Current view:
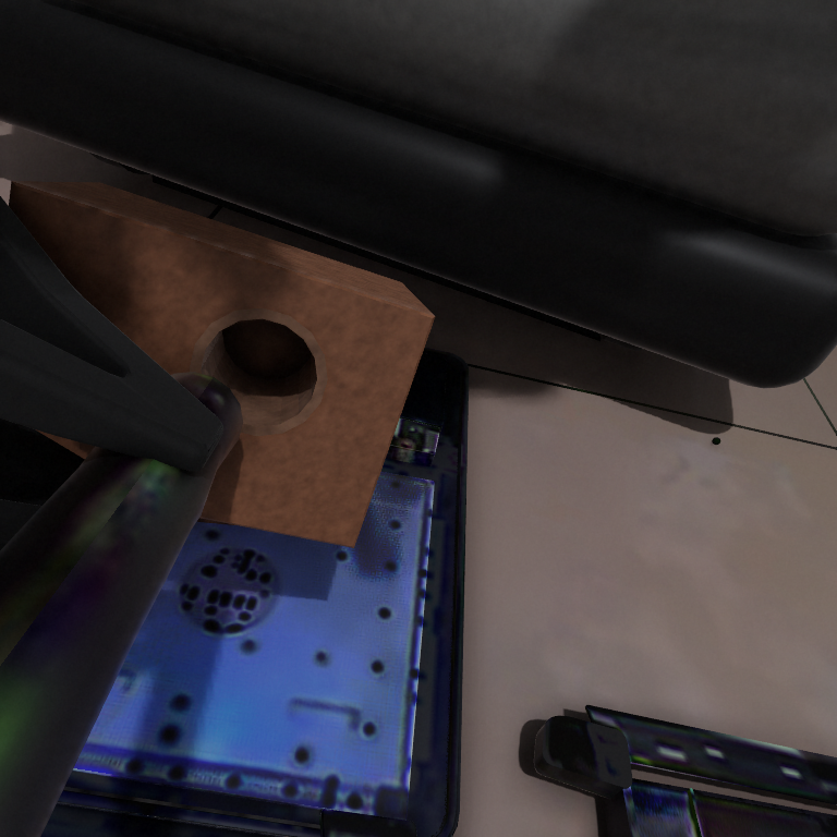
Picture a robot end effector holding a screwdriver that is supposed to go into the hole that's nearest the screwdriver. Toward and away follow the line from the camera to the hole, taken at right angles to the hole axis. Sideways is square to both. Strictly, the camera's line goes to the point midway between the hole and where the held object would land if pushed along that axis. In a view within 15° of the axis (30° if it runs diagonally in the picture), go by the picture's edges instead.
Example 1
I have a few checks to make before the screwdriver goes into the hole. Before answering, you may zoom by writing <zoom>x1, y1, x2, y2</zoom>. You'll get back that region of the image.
<zoom>0, 230, 470, 700</zoom>
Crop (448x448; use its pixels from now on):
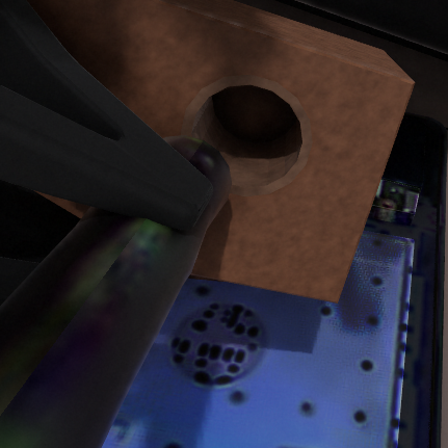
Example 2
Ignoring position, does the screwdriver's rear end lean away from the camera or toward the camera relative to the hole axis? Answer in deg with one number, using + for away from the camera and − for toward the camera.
-2
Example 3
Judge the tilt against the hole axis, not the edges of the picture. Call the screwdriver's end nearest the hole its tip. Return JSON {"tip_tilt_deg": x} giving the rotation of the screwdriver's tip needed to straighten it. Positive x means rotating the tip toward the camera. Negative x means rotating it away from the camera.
{"tip_tilt_deg": 2}
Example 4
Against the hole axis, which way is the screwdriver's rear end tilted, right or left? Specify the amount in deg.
Left, 3 degrees
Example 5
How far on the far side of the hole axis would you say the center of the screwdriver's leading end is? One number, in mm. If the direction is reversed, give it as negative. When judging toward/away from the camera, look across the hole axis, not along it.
10.1
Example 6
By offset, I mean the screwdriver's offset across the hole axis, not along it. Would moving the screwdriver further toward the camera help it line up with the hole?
Yes
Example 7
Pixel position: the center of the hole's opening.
(248, 137)
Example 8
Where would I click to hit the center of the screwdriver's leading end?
(185, 177)
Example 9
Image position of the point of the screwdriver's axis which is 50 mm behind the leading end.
(96, 305)
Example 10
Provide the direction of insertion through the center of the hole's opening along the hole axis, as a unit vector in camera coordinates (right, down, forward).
[-0.17, -0.36, 0.92]
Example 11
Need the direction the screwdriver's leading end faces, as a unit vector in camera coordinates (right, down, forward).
[-0.14, -0.31, 0.94]
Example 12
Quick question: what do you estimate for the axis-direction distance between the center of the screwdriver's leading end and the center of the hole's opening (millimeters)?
8.2 mm
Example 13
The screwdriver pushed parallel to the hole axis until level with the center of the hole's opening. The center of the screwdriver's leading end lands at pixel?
(192, 164)
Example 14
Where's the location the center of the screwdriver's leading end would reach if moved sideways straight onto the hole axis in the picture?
(245, 149)
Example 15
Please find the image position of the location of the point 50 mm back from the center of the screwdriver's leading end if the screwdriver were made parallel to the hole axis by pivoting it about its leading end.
(115, 321)
